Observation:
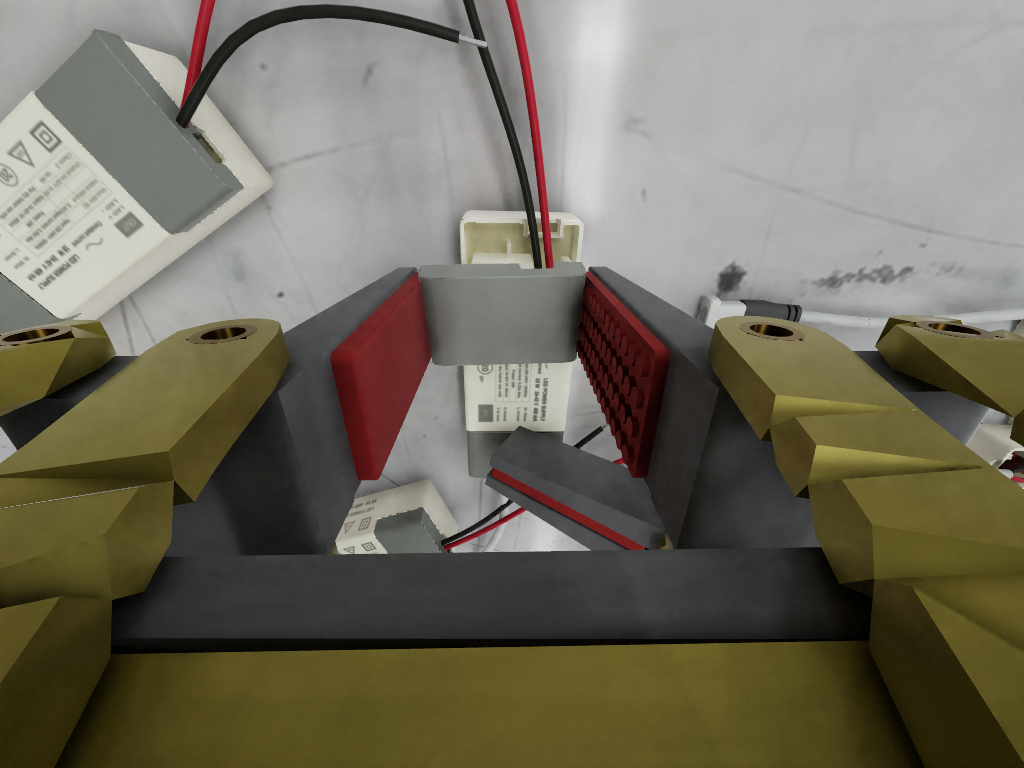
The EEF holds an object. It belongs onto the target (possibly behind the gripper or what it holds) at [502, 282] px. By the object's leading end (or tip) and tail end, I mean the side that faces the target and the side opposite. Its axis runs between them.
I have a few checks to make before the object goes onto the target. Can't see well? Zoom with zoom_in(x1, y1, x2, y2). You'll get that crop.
zoom_in(380, 210, 580, 410)
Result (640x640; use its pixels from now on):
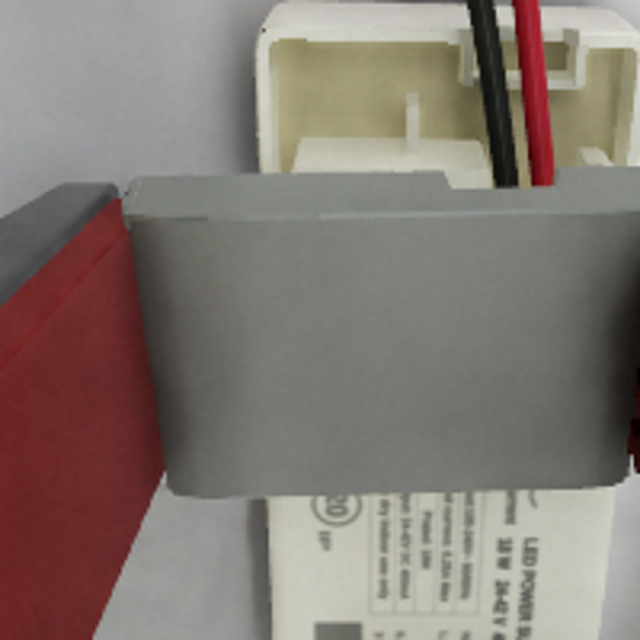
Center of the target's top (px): (390, 231)
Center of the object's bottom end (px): (393, 283)
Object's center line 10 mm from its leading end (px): (395, 336)
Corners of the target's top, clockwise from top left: (289, 164), (492, 168), (486, 293), (293, 290)
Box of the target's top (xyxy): [289, 164, 492, 293]
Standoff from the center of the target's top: 0.0182 m
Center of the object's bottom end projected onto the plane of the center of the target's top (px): (391, 226)
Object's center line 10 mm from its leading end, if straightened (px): (394, 321)
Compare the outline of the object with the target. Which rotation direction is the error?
Counterclockwise
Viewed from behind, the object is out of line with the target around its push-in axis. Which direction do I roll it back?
Clockwise
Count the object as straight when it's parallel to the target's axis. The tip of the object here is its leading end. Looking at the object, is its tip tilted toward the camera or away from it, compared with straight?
toward
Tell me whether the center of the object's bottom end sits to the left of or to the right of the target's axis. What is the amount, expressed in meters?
0.0001 m right
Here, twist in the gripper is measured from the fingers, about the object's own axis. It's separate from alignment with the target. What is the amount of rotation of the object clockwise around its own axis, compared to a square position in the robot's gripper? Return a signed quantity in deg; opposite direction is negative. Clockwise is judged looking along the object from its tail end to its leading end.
-1
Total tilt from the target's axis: 8°
